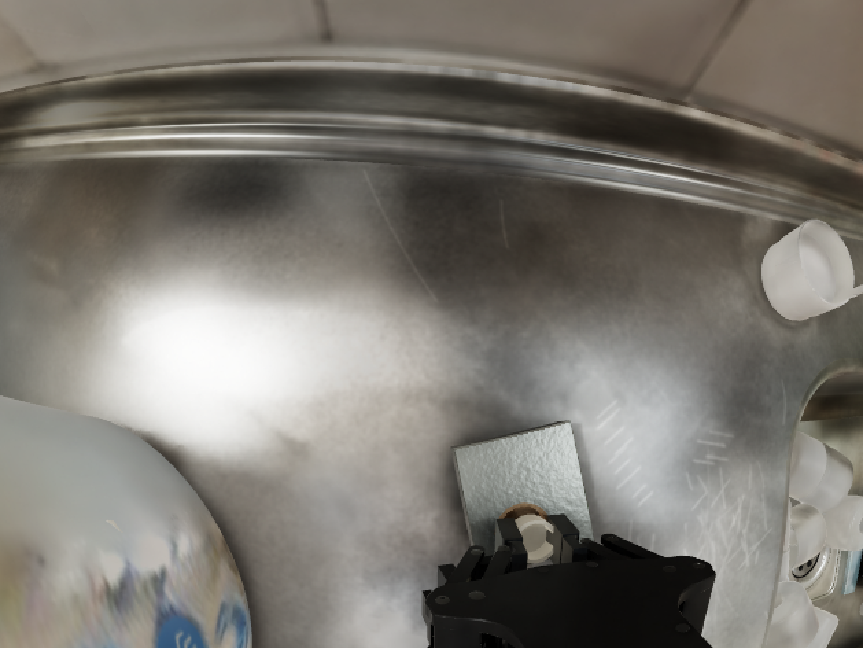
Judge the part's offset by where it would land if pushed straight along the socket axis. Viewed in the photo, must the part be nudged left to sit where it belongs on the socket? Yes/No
Yes

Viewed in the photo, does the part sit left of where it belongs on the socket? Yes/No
No

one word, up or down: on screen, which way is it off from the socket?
down

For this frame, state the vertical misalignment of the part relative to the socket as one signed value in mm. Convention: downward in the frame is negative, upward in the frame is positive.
-1.8 mm

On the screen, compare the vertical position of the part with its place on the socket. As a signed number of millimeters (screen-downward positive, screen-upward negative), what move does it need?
-1.8 mm
